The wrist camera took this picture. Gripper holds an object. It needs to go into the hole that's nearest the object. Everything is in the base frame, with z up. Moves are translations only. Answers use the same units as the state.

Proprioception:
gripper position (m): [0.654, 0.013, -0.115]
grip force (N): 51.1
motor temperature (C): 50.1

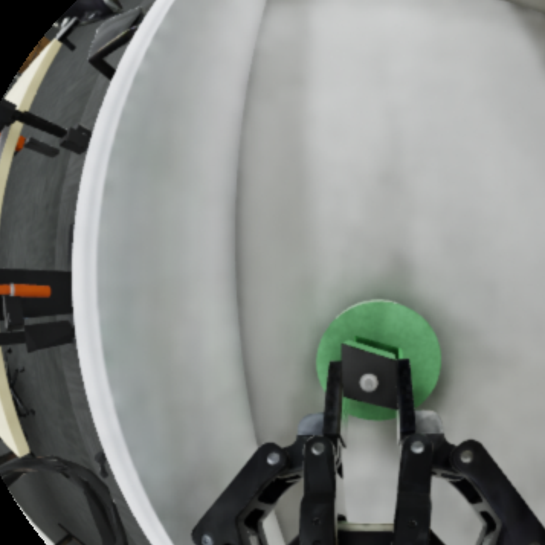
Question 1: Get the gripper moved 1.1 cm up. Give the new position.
[0.654, 0.013, -0.104]
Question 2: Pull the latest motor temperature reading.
50.1 C
